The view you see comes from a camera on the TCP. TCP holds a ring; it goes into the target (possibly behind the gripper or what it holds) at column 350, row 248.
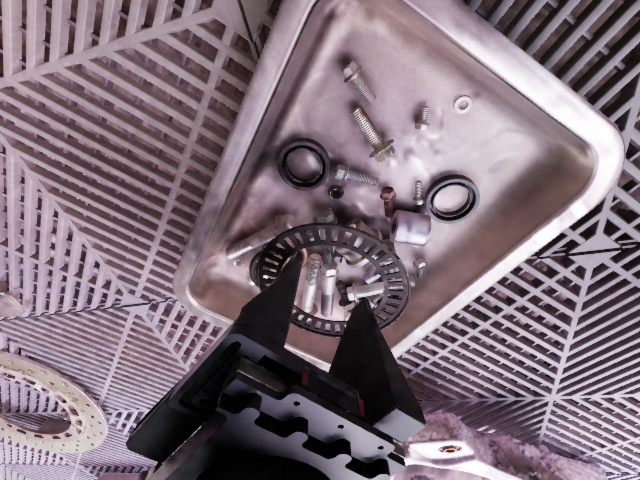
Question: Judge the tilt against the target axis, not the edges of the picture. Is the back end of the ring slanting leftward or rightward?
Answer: It slants leftward.
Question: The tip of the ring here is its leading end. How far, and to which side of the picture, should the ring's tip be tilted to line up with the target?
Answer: 4° to the left
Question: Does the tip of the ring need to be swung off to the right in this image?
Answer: No.
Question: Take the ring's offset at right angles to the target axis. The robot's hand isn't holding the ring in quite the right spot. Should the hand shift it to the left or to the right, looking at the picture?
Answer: It should shift it to the right.
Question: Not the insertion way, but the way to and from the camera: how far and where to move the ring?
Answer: 12.1 mm closer to the camera
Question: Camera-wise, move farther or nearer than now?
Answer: Nearer
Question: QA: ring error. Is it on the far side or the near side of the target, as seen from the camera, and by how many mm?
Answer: Far side, 12.1 mm
